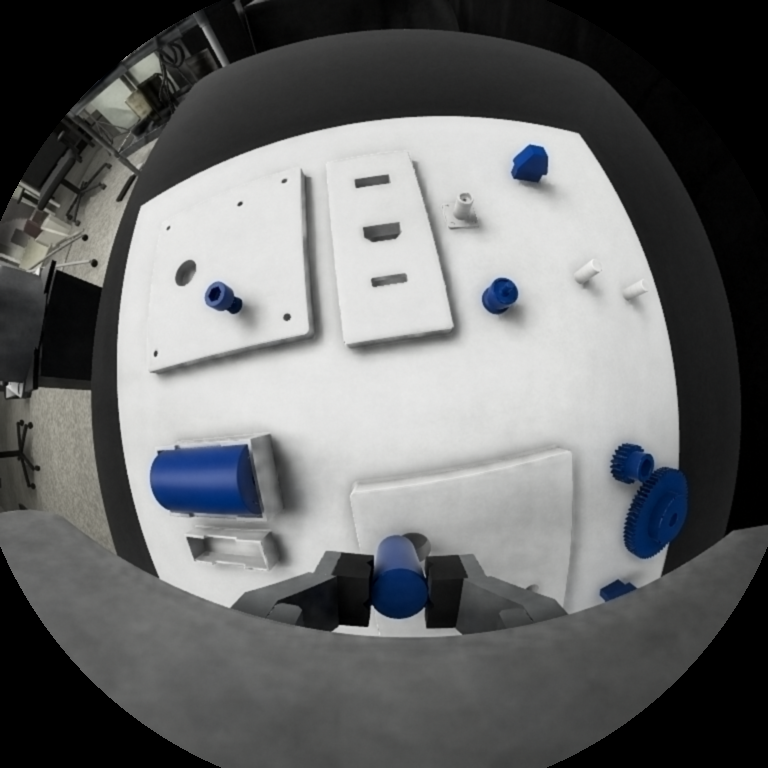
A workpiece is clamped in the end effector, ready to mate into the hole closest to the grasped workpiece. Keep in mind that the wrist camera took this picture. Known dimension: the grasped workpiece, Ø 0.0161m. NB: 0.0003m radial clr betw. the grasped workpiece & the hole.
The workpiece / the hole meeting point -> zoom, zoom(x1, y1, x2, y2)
zoom(300, 470, 510, 680)
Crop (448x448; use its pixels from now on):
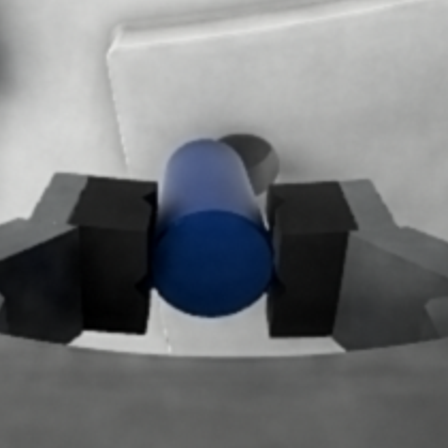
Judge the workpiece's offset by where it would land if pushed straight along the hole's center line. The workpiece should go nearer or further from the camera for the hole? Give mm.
Further, 2 mm.
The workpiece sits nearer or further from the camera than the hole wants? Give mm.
Nearer, 2 mm.
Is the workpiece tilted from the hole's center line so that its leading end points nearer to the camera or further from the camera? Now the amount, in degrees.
further, 16°
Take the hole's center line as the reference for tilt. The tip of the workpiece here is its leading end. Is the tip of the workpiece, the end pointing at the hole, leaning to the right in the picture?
No
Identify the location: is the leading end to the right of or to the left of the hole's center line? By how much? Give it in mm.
left, 7 mm
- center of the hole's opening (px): [239, 168]
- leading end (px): [204, 175]
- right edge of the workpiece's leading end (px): [244, 173]
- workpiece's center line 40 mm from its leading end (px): [210, 243]
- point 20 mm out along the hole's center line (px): [244, 219]
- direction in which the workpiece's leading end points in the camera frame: [0.02, 0.32, 0.95]
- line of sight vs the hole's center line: 30°
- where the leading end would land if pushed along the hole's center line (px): [205, 162]
